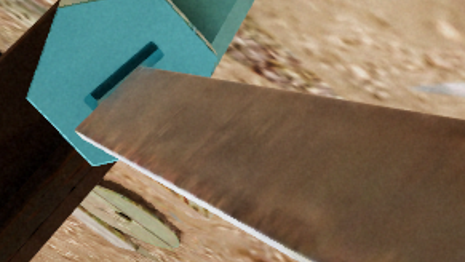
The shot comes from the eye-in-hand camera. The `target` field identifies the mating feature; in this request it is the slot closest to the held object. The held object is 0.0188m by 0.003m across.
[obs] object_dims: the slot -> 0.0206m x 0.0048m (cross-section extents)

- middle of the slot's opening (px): (124, 77)
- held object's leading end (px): (112, 101)
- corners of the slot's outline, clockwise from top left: (82, 99), (151, 40), (165, 55), (96, 114)
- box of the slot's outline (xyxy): [82, 40, 165, 114]
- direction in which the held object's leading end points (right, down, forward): [-0.43, 0.03, 0.90]

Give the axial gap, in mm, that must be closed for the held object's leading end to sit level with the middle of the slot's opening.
Can't tell exactly when looking along the axis: roughly 15 to 46 mm. A look from the side would help.
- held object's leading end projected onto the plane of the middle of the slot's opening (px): (111, 79)

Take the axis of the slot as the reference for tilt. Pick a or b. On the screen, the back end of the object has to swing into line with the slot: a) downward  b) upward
a

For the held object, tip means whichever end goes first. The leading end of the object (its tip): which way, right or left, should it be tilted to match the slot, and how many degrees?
Right, 10°

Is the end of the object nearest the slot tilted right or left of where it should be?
left

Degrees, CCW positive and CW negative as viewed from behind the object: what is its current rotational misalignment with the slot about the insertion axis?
2°

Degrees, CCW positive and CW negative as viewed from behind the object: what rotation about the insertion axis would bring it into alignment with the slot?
-2°
